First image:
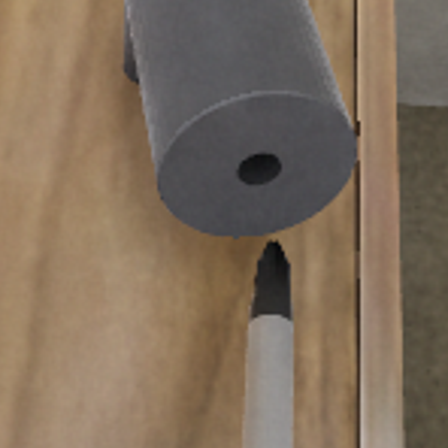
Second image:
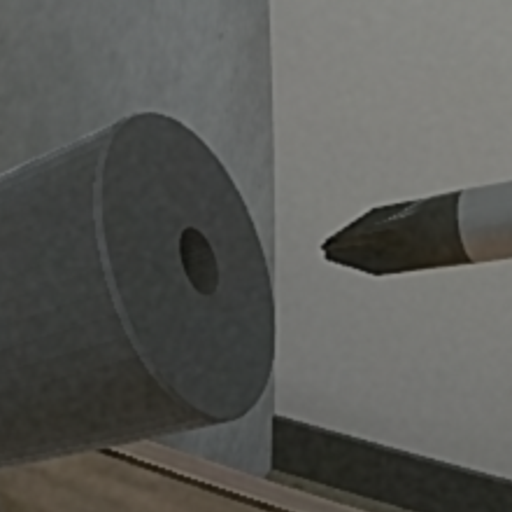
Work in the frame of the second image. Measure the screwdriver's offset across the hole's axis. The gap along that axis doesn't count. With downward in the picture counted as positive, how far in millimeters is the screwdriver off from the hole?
+3 mm
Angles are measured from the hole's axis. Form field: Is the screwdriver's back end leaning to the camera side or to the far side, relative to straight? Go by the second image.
The back end leans 10.4° to the camera side.
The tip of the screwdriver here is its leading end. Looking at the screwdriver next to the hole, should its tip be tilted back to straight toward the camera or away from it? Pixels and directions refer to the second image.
Its tip should be tilted back toward the camera.
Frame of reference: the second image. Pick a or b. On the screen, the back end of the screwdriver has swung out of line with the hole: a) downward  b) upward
a
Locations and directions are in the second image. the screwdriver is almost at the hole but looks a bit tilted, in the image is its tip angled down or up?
its tip is angled up.
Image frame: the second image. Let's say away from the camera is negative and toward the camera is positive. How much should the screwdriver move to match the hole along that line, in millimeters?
+1 mm
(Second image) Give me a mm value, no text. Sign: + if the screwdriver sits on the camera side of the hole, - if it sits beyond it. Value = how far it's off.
-1
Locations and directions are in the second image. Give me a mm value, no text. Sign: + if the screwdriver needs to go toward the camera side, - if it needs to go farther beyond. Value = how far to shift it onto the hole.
1
